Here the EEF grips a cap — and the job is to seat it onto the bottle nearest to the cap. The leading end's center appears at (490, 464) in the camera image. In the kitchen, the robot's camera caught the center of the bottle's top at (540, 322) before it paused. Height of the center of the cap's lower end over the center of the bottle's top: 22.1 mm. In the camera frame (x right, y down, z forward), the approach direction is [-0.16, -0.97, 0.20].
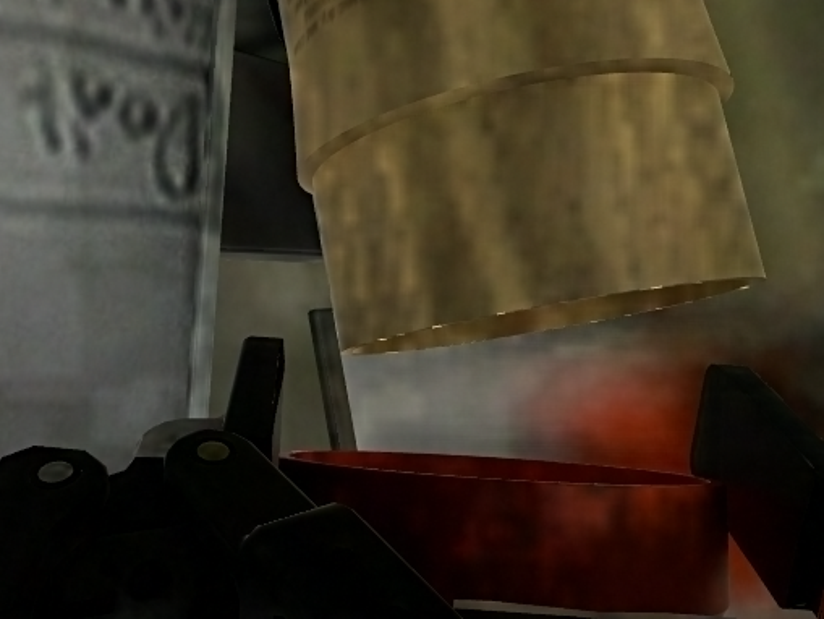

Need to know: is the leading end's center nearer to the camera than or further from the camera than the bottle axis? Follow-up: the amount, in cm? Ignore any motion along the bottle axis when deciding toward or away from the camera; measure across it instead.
Can't tell exactly from this view: probably between 0.1 cm further and 1.8 cm further. A closer look or another angle would help.
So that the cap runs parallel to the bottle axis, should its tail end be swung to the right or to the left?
Right
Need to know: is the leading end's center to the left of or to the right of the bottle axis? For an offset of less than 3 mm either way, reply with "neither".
Left
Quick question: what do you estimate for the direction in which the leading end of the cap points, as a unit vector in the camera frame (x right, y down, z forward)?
[0.05, -0.98, 0.19]
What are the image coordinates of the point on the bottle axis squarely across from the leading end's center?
(569, 456)
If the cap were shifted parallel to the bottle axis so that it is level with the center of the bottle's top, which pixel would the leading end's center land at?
(465, 337)
